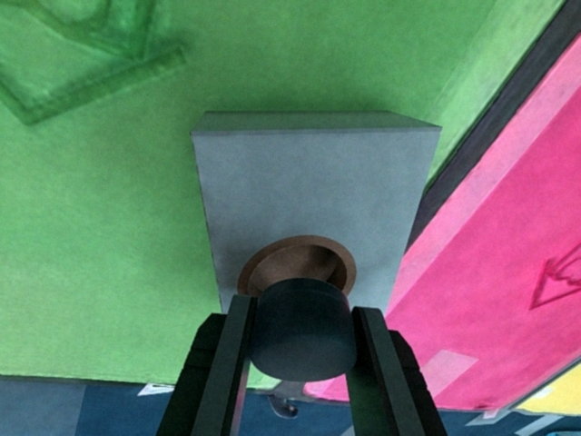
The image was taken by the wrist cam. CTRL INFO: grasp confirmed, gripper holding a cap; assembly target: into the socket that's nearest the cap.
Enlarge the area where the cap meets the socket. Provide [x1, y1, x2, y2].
[190, 210, 410, 430]
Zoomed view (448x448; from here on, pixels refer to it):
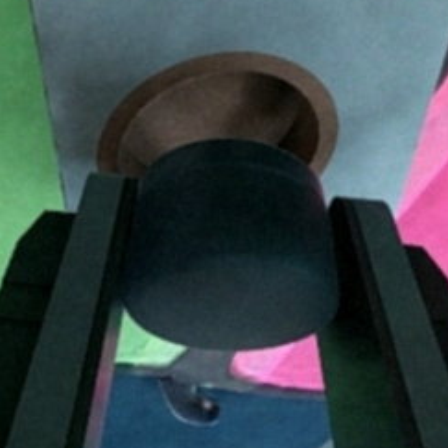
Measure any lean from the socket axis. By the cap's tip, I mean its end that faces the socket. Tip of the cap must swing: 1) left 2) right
1
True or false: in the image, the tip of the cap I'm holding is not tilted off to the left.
True
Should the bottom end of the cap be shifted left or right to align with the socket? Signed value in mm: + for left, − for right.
-1
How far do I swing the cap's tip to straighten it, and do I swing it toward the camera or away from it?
6°, away from the camera
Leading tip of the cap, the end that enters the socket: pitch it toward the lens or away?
Away
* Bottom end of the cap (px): x=229, y=194
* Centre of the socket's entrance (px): x=221, y=152
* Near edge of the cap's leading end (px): x=211, y=135
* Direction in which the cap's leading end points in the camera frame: [0.02, -0.62, 0.78]
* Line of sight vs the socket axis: 47°
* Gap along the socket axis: 9 mm
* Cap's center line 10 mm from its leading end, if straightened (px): x=243, y=250
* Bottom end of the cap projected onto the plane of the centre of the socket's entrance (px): x=218, y=154
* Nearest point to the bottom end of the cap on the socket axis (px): x=231, y=192
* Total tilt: 13°
